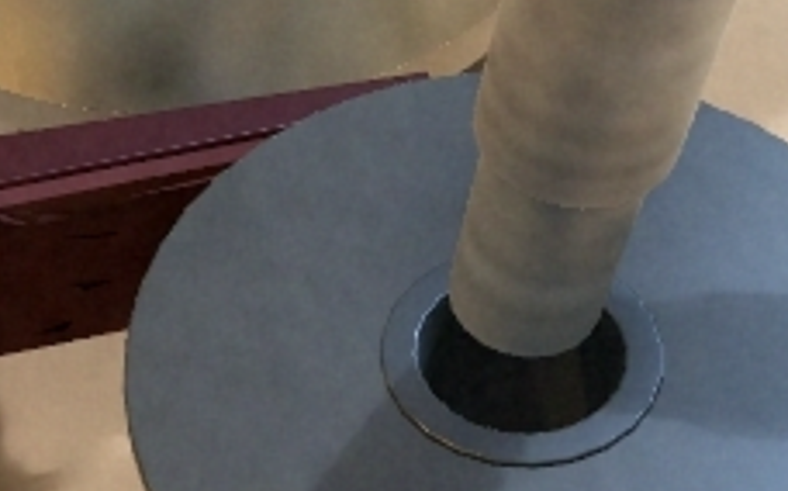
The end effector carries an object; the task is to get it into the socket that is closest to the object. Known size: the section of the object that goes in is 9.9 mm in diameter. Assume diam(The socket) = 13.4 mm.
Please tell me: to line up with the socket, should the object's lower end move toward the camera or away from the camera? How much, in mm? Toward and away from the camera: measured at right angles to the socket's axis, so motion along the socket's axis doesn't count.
0 mm

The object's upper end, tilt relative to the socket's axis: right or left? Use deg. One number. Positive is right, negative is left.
7

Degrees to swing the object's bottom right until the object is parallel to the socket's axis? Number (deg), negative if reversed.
7

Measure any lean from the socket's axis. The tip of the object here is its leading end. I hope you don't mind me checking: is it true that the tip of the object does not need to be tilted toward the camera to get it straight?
No
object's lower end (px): (521, 302)
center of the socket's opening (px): (519, 350)
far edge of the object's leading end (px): (527, 242)
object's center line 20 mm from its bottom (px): (579, 117)
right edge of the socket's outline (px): (625, 359)
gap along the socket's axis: 6 mm
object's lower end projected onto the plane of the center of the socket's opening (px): (517, 351)
